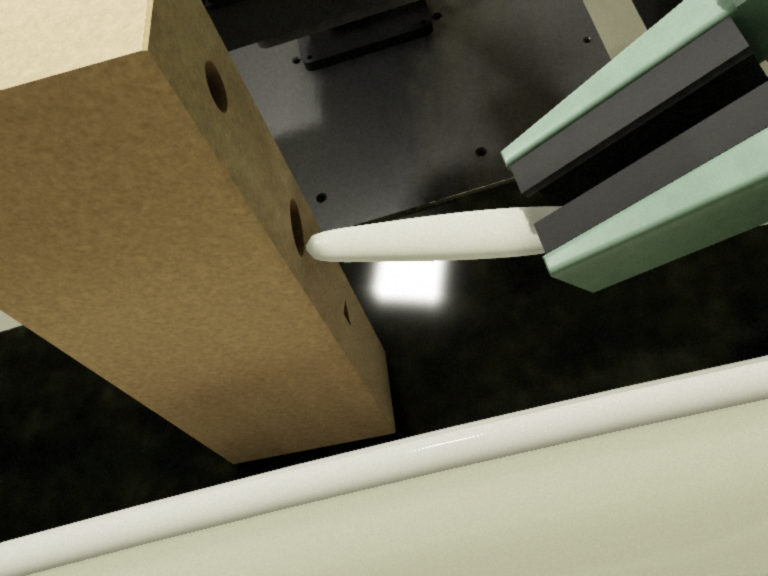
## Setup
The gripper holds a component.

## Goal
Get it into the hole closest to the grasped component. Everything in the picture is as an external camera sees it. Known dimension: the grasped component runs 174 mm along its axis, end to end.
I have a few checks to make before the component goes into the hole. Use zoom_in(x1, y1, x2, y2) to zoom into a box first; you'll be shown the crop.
zoom_in(200, 50, 510, 360)
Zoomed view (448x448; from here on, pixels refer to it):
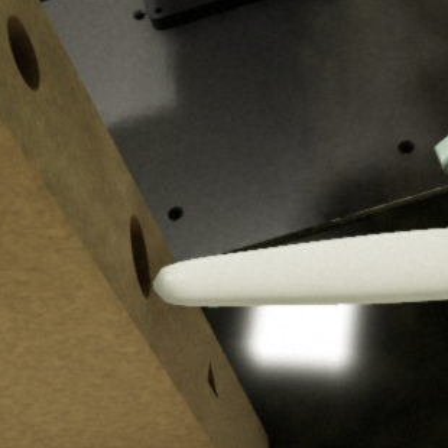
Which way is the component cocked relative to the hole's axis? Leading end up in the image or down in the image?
Up
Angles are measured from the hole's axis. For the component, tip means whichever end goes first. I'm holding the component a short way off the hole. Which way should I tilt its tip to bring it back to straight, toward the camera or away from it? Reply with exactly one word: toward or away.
away
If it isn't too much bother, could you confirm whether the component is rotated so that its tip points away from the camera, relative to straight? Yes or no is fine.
No
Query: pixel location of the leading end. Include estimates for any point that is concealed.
[153, 286]
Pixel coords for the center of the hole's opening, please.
[140, 255]
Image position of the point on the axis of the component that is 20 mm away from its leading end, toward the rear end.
[282, 276]
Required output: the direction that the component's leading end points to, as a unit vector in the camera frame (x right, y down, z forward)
[-0.98, 0.09, -0.18]
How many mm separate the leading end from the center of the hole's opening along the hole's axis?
1.0 mm
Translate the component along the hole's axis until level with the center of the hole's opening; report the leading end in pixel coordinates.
[147, 287]
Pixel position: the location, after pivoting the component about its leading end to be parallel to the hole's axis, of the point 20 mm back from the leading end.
[281, 256]
